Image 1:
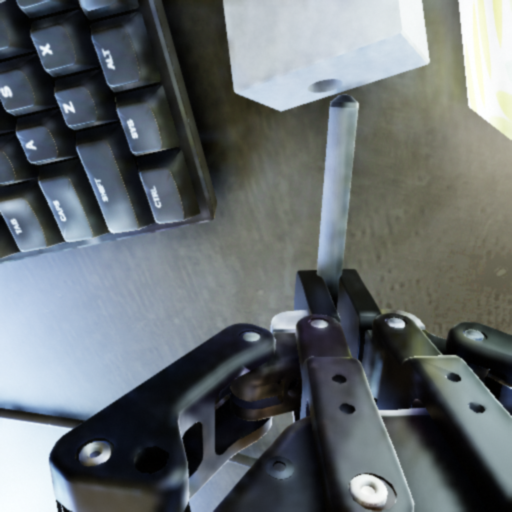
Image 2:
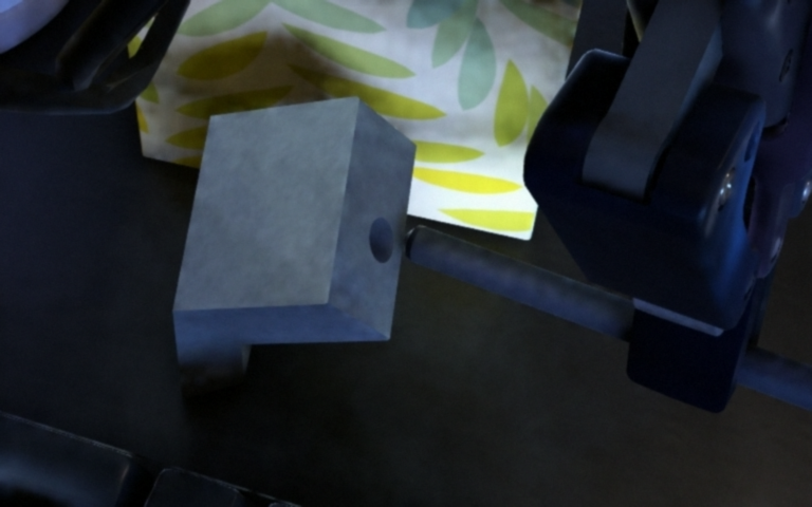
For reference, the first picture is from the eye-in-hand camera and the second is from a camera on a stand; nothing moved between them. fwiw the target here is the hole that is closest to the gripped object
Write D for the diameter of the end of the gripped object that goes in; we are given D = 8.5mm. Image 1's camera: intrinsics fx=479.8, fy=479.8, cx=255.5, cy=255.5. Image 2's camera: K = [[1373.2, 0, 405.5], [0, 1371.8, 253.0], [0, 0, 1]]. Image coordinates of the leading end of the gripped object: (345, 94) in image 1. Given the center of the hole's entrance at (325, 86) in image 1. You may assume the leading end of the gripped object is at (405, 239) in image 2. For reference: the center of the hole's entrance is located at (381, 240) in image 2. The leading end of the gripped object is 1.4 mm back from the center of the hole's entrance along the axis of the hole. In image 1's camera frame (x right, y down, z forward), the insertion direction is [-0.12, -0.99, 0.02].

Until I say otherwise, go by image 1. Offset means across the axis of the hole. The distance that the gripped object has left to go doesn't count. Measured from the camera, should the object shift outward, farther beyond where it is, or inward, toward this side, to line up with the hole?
Inward
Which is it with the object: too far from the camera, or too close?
Too far from the camera, 5.9 mm.
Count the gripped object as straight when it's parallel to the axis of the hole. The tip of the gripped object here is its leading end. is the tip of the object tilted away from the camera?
no
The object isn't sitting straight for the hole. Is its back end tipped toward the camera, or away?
Away
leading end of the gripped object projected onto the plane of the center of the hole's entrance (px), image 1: (344, 89)
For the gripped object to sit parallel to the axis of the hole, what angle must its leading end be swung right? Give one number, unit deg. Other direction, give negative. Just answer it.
-12
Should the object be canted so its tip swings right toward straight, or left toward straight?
Left
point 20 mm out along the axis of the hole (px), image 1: (333, 154)
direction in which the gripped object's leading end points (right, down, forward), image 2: [-0.86, -0.32, 0.40]
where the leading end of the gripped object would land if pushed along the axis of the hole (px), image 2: (400, 239)
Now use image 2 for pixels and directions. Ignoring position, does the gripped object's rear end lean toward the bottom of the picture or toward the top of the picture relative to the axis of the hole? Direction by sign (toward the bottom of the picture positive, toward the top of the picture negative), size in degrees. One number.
22
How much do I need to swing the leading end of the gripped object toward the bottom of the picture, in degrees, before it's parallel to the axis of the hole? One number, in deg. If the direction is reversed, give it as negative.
22
